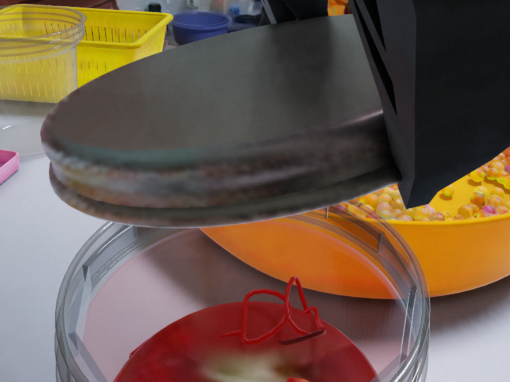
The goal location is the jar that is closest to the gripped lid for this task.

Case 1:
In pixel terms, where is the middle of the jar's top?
(249, 268)
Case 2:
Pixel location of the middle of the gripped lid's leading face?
(272, 108)
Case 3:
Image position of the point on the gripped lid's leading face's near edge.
(270, 222)
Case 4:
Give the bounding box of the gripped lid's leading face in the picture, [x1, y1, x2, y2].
[51, 48, 497, 230]
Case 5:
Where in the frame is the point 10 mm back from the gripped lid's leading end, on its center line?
(263, 61)
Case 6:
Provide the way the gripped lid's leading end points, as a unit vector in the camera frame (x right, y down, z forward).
[0.18, 0.93, 0.33]
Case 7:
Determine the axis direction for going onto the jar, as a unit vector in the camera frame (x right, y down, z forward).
[-0.05, 0.91, 0.41]
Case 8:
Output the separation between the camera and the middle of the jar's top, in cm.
12.5 cm
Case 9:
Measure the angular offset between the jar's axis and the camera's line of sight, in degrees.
48 degrees
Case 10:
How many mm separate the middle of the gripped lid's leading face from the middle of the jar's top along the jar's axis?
39.7 mm
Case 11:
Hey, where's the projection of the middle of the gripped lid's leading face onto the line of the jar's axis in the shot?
(251, 112)
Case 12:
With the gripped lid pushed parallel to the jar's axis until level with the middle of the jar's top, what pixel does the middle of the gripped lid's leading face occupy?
(267, 262)
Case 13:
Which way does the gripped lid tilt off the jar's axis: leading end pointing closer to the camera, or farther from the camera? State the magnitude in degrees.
Closer, 5 degrees
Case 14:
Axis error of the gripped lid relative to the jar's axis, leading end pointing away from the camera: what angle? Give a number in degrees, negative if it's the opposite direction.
-5
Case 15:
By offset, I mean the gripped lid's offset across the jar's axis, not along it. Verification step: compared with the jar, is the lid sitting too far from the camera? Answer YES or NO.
YES
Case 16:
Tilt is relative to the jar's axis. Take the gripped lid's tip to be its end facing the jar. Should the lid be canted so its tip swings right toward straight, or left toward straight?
Left
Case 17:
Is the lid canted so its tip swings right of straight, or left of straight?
Right
